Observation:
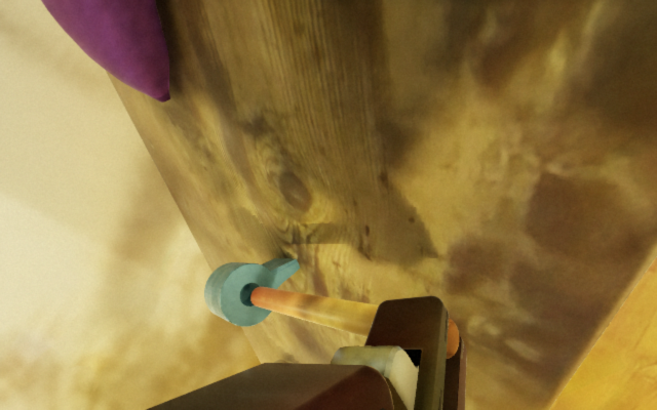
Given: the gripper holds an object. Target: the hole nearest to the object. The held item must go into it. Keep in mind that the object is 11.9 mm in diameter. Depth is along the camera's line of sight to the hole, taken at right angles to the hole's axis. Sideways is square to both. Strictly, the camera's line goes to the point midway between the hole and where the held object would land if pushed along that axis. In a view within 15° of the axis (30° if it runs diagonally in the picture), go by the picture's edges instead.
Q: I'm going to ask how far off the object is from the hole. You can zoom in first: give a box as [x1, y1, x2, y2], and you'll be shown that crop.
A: [200, 240, 310, 350]
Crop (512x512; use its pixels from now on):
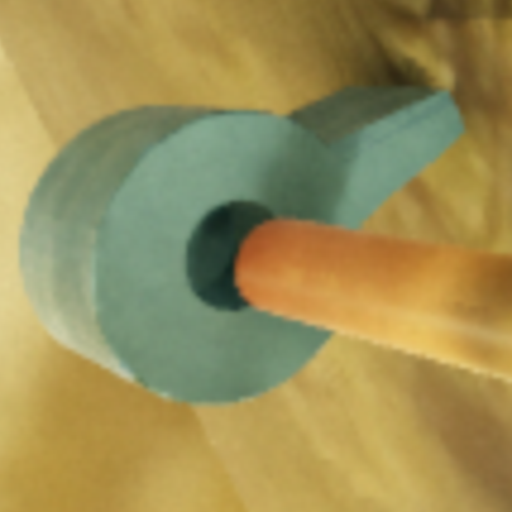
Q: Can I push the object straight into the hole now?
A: Not yet. Move the object 5 mm closer to the camera. Then push it straight in.
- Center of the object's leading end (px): (270, 262)
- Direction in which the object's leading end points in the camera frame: [-0.63, 0.14, 0.76]
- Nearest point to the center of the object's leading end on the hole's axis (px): (237, 254)
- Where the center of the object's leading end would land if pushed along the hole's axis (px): (269, 262)
